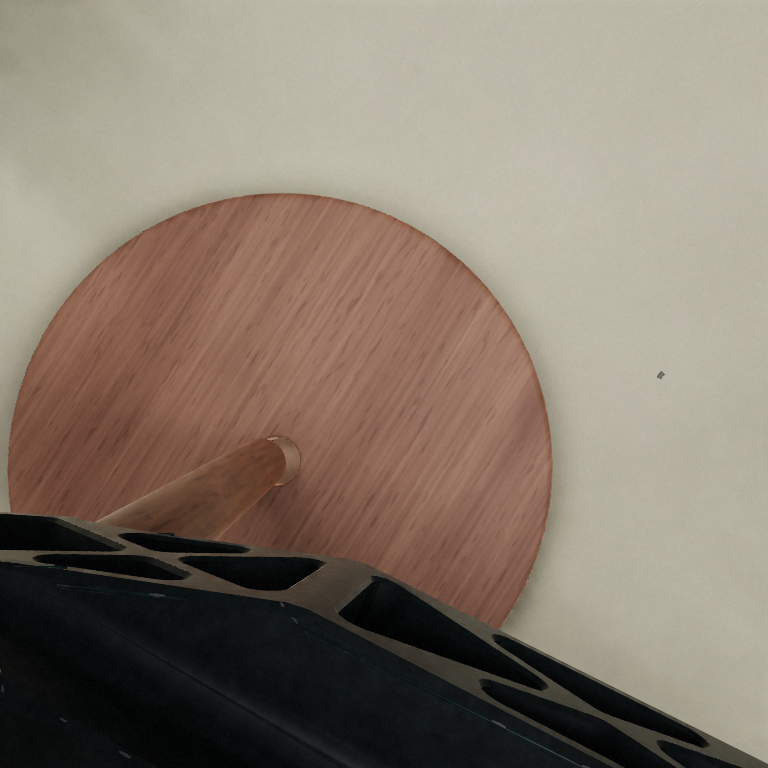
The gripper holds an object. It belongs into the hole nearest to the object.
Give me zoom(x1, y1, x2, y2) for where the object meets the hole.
zoom(210, 400, 320, 510)
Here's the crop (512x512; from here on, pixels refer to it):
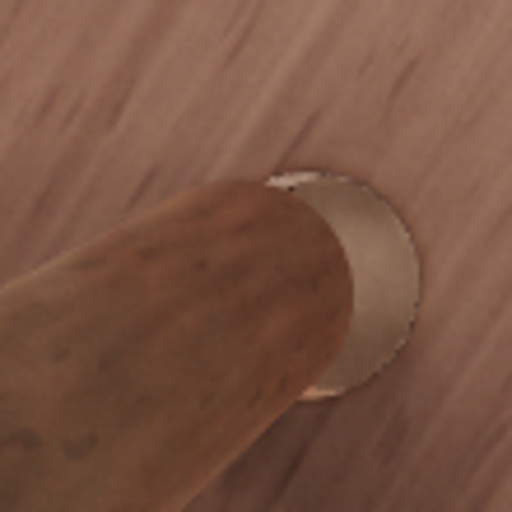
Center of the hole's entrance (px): (305, 285)
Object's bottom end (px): (240, 293)
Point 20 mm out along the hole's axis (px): (239, 290)
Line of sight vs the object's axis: 12°
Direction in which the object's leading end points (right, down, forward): [0.03, -0.03, 1.00]
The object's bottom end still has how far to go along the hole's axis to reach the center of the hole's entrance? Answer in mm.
Unclear from nearly end-on: probably 17 to 41 mm. A look from the side would settle it.
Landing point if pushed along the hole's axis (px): (306, 287)
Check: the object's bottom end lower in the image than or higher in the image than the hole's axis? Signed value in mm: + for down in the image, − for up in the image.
0.1
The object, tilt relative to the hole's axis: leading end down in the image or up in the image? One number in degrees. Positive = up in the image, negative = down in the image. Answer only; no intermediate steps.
6
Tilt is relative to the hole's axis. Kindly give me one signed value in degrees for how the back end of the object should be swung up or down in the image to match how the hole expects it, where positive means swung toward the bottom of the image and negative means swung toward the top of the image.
-6°
